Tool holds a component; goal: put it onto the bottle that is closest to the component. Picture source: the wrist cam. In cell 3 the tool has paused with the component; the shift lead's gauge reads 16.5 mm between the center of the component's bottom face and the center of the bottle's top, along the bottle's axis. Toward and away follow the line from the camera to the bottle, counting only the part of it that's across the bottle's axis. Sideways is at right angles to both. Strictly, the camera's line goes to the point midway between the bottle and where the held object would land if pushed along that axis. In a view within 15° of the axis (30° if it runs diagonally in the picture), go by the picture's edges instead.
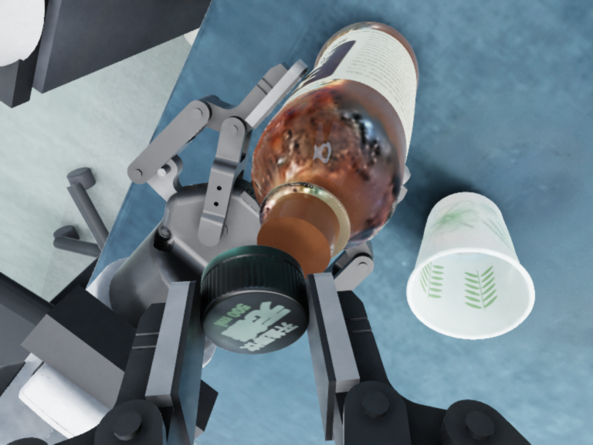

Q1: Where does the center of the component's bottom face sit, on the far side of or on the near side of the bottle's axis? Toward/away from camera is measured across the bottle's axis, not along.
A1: Far side

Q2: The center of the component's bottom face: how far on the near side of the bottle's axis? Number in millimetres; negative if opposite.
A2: -4

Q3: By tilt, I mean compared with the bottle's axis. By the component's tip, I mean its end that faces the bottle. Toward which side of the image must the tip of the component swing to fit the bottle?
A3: Right

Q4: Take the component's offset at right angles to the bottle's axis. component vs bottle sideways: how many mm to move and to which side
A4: 6 mm, right

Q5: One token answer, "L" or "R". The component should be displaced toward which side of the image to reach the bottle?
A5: R
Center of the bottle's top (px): (292, 249)
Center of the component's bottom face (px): (253, 281)
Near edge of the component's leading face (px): (270, 246)
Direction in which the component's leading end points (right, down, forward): [-0.09, -0.66, 0.75]
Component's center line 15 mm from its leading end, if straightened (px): (233, 316)
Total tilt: 23°
